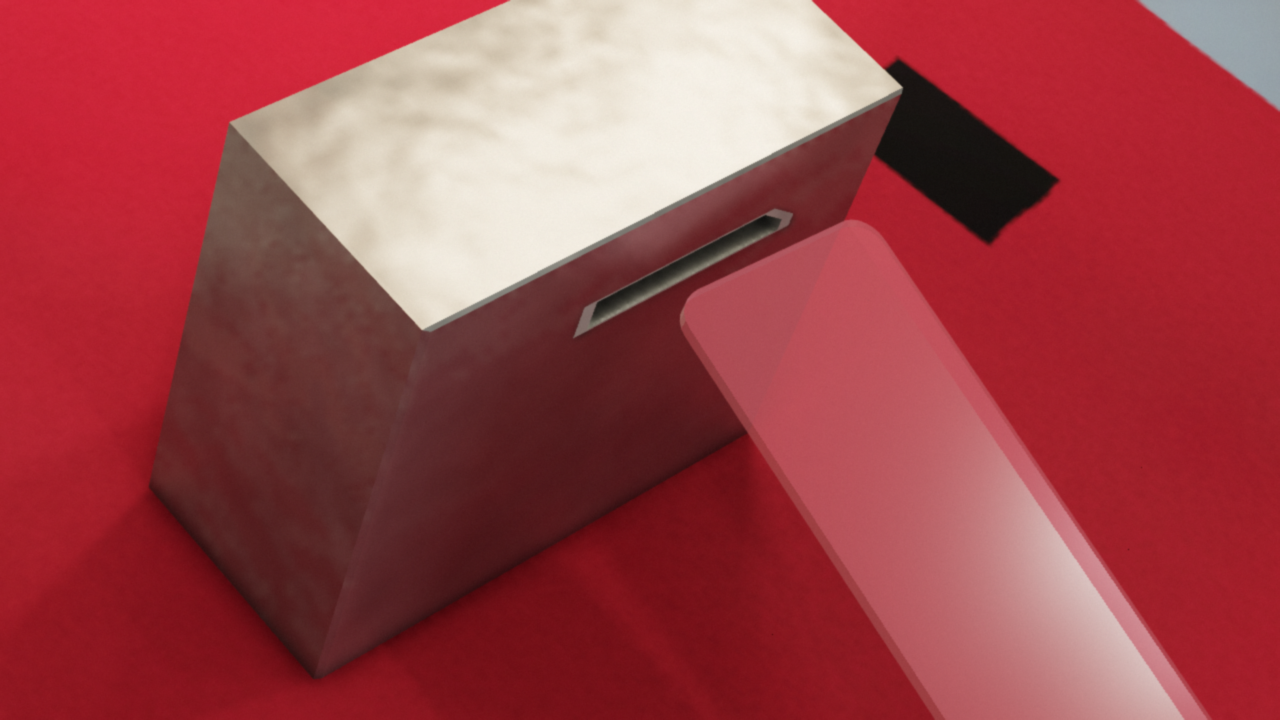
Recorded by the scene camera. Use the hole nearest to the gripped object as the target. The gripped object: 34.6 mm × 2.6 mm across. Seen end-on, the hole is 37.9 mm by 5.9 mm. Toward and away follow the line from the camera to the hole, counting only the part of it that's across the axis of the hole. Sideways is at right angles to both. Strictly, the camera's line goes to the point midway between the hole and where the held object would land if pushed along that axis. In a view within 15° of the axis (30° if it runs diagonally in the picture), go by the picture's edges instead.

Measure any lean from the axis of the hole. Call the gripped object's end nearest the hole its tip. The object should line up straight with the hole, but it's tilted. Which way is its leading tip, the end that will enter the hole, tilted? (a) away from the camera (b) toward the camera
b
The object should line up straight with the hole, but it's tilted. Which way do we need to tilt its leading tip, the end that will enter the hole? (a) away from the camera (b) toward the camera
a
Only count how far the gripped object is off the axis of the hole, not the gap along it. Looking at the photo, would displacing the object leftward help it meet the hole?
Yes
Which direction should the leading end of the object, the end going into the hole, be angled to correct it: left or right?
left
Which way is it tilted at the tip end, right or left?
right
